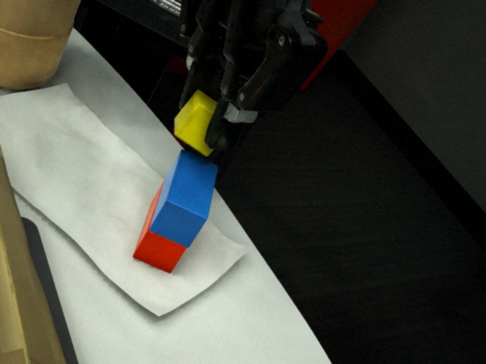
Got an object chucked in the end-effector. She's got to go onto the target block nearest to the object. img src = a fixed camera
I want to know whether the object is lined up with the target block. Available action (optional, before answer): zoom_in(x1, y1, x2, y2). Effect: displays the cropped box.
zoom_in(60, 40, 280, 260)
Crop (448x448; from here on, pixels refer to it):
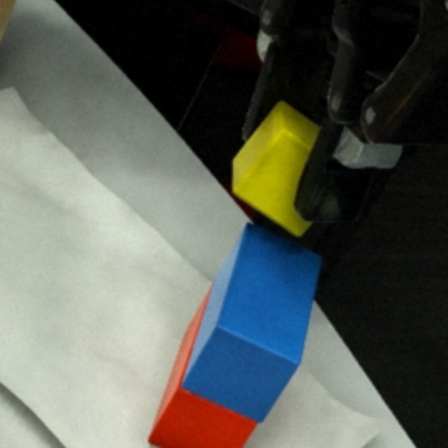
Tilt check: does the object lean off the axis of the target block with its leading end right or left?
left
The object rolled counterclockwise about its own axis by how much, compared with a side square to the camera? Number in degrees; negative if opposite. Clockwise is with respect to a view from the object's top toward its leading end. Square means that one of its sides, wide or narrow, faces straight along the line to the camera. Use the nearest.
15
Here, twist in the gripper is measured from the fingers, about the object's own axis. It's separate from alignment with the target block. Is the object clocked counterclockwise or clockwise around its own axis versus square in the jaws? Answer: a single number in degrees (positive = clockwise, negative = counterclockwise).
26
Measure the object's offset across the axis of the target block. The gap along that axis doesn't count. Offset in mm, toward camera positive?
-30 mm
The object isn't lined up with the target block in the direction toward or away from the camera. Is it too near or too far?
Too far
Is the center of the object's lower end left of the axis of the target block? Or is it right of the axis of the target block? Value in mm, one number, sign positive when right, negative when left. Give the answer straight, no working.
-17
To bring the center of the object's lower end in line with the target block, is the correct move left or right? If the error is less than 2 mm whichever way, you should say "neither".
right
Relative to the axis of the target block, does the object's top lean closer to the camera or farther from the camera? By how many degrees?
farther, 15°
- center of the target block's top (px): [273, 288]
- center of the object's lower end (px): [264, 200]
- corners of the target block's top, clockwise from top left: [247, 219], [323, 255], [301, 364], [216, 325]
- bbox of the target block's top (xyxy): [216, 219, 323, 364]
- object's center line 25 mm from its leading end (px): [310, 143]
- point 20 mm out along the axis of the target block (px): [300, 243]
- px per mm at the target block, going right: 3.2
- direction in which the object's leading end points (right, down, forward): [-0.62, 0.72, 0.30]
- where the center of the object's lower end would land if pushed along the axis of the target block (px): [254, 216]
